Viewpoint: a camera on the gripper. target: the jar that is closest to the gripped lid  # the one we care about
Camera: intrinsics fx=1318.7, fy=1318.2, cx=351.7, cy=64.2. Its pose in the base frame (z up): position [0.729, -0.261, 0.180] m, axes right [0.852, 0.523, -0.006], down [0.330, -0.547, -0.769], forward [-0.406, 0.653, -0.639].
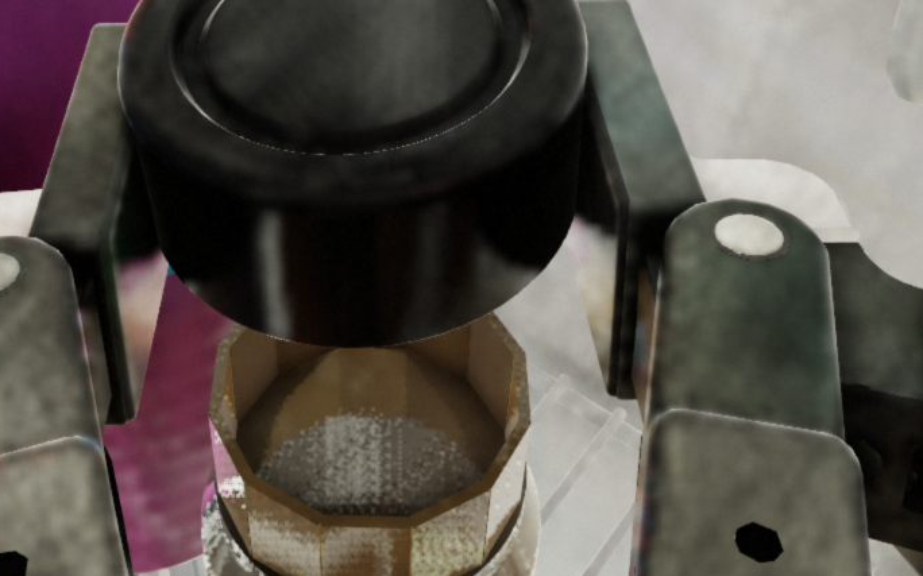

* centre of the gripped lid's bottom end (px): [363, 173]
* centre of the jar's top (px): [368, 382]
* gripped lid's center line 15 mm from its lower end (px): [353, 64]
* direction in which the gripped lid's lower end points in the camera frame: [0.07, 0.74, 0.67]
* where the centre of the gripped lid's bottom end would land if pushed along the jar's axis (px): [363, 370]

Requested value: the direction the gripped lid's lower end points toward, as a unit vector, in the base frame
[0.03, 0.06, -1.00]

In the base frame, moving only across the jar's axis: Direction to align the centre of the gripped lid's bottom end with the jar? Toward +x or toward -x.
+x

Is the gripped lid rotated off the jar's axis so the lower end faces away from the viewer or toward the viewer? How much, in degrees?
away, 2°

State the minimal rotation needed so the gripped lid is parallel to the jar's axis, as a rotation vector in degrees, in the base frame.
[-4, 2, 0]

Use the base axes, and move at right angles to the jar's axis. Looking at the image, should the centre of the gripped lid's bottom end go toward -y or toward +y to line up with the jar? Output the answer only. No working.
-y

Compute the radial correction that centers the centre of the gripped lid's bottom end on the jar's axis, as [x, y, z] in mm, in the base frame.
[1.4, -1.2, 0.0]

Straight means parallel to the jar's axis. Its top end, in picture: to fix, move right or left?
right

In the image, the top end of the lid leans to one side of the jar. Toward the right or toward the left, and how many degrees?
Toward the left, 3°

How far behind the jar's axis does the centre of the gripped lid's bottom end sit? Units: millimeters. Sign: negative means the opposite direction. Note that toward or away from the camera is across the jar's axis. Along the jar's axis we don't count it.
2

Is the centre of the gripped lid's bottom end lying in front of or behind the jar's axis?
behind

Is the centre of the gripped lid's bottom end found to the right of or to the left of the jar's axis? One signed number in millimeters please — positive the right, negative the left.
-1
